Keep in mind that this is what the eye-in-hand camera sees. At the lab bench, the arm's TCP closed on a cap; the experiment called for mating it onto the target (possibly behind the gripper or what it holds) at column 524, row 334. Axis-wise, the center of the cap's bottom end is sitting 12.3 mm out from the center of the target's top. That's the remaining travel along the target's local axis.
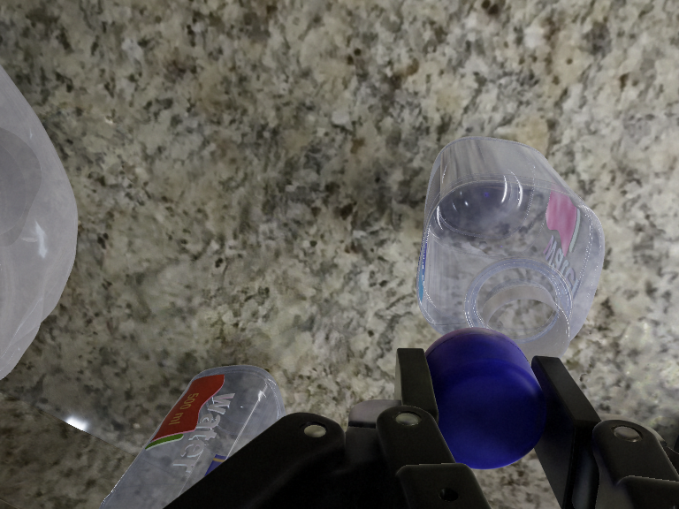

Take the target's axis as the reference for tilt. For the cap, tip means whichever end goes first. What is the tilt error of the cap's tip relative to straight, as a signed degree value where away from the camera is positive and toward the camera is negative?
+2.4°

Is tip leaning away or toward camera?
away

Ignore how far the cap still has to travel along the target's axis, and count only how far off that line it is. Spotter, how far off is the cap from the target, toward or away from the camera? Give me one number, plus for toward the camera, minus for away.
-5 mm

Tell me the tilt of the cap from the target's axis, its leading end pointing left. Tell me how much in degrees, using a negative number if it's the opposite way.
6.0

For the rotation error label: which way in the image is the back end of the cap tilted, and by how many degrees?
Right, 6.0°
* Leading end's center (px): [472, 379]
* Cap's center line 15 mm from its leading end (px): [481, 406]
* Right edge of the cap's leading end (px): [529, 368]
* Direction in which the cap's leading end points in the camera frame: [0.06, -0.26, 0.96]
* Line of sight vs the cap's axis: 28.0°
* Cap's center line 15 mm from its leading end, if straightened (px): [475, 410]
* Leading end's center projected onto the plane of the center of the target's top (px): [470, 357]
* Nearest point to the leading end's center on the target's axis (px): [531, 354]
